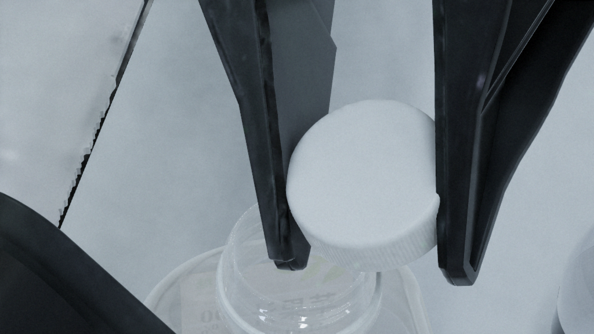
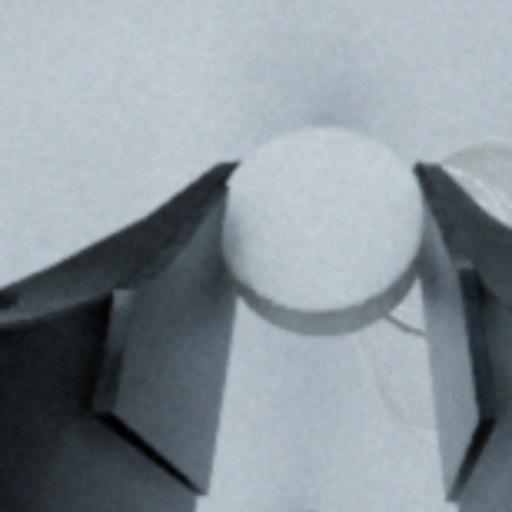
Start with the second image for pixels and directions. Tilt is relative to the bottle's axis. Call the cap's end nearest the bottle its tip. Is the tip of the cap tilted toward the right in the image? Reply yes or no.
no
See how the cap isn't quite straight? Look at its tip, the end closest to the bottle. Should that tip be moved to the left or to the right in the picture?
Right
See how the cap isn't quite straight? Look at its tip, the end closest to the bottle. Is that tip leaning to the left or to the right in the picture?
Left
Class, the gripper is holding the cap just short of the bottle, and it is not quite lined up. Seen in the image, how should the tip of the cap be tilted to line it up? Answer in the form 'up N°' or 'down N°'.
up 12.0°
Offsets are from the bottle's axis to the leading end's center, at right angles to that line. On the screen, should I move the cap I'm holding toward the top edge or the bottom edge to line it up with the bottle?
top
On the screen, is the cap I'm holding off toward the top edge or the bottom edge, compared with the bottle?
bottom
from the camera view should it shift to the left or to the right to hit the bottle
to the right
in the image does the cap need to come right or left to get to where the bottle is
right
